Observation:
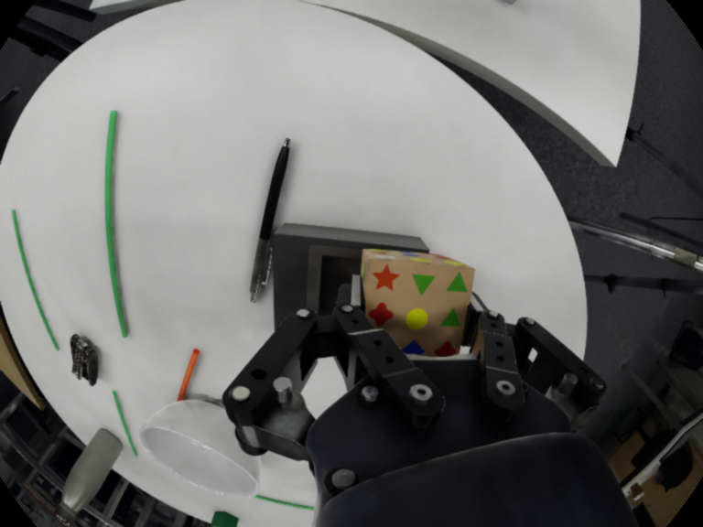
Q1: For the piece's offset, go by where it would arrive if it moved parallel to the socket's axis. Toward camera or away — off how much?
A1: 4 mm toward the camera.
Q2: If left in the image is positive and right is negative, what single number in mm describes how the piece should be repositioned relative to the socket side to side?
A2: +29 mm
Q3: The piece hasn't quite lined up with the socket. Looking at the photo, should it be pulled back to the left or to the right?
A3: It should be pulled back to the left.
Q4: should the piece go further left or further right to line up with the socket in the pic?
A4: further left
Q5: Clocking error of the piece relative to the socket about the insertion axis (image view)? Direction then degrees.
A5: CCW 2 deg
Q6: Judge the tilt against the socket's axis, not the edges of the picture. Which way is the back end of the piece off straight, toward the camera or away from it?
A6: Toward the camera, by 12°.
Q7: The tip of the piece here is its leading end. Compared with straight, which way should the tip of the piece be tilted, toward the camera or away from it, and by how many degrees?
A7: Toward the camera, 12°
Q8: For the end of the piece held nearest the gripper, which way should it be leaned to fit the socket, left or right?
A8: left
